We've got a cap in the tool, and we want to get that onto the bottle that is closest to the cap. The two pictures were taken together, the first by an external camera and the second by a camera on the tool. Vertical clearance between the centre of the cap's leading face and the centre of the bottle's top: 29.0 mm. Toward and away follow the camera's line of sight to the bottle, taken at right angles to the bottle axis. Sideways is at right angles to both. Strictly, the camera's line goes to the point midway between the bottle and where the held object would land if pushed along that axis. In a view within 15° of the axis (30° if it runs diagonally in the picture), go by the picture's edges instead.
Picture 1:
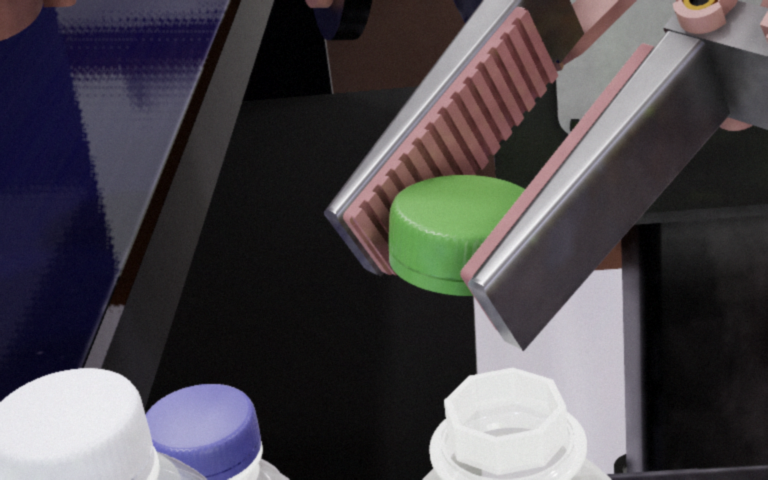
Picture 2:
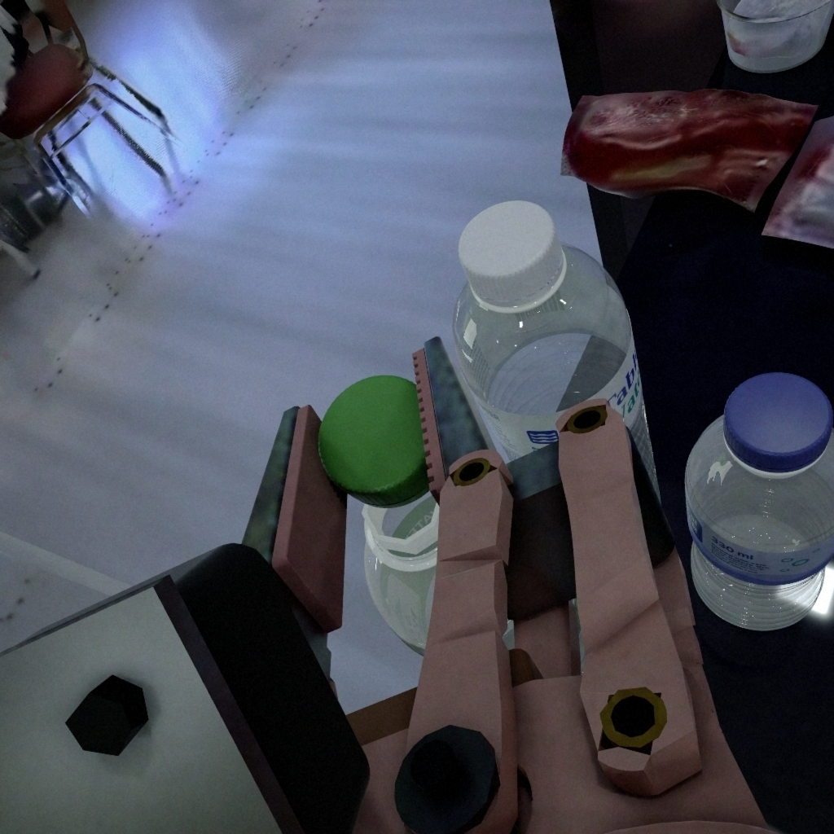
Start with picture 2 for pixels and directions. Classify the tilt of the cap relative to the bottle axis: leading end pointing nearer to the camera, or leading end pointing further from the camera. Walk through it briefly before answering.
Leading end at (392,448)
10 mm back along its center line: (376,433)
If it were straight, that would be at (376,428)
The difference has a component of 3.5 px nearer to the camera
At about 3.59 px/mm, that's 3.5 / 3.59 = 1.0 mm
Its top leans asin(1.0 / 10) = 6° that way, so its leading end points further from the camera
=> further
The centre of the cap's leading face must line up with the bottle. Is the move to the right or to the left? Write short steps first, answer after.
Leading end at (392,448), bottle at (402,503)
Gap along the axis ≈ 29.0 mm
Pushed straight on, it lands at (432,494)
Its miss has a component of 28.2 px to the right
Scale that way ≈ 3.71 px/mm
Offset = 28.2 / 3.71 = 7.6 mm
=> left
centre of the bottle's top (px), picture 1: (504,403)
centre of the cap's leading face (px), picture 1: (465,259)
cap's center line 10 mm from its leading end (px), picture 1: (467,211)
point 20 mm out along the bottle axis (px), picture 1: (497,317)
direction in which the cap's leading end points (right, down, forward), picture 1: [-0.01, 0.90, 0.44]
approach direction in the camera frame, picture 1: [0.11, 0.87, 0.49]
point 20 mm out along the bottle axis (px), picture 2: (373,473)
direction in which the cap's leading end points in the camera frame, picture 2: [0.34, 0.36, 0.87]
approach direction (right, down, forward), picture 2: [0.34, 0.47, 0.81]
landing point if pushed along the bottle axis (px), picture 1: (476,383)
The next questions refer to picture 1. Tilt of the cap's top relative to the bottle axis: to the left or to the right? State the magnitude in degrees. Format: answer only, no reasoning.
right, 6°
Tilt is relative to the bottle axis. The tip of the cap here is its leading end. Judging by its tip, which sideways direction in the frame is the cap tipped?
Left
